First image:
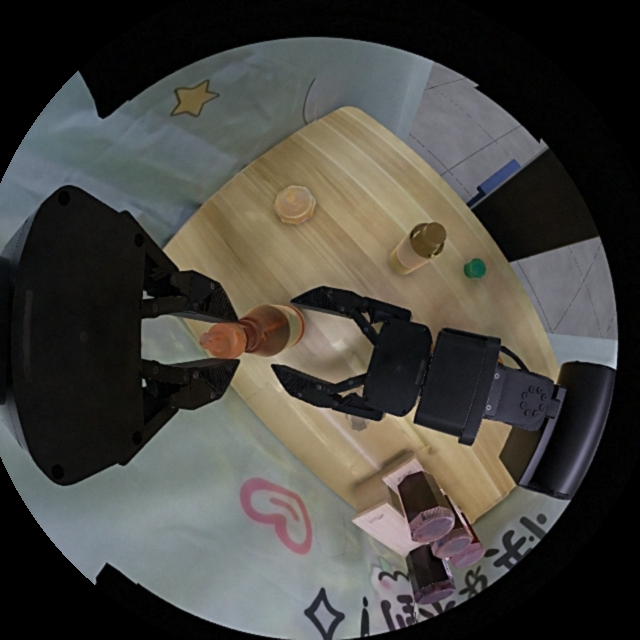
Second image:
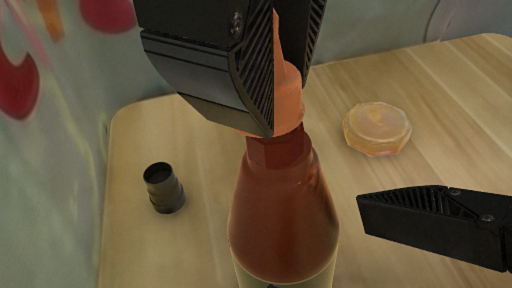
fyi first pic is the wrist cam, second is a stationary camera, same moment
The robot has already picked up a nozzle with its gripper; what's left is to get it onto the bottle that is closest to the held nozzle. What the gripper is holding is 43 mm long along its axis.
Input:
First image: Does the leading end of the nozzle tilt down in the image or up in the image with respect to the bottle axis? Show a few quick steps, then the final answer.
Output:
Leading end at (229, 340)
30 mm back along its center line: (212, 340)
If it were straight, that would be at (212, 344)
The difference has a component of 4.2 px up in the image
At about 1.34 px/mm, that's 4.2 / 1.34 = 3.1 mm
Its rear end leans asin(3.1 / 30) = 6° that way, so its leading end points down in the image
So: Down
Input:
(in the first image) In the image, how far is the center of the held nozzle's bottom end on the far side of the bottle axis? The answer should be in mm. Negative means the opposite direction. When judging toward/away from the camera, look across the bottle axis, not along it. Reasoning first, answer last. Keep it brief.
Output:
The first image: leading end at (229, 340), bottle at (236, 339)
The second image: leading end at (263, 112), bottle at (273, 123)
Let g be the gap along the axis, d the offset away from the first image's camera, and s the offset downward in the first image
s ≈ -0.6 mm
In the first image it looks 5.6 mm out along the axis: 0.43 g + 0.9 d = 5.6
In the second image it looks 4.6 mm out along the axis: 0.73 g + 0.15 d - 0.67 s = 4.6
Solving: g = 5.0 mm, d = 3.9 mm
So: 3.9
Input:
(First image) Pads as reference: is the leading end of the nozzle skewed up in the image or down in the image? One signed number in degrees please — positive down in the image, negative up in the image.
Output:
-1
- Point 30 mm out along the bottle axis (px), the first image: (220, 343)
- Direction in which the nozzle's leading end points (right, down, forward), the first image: [0.08, 0.08, 0.99]
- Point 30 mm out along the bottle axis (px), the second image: (269, 60)
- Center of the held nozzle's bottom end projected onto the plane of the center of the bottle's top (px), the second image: (264, 121)
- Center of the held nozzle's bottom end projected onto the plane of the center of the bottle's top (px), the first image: (232, 339)
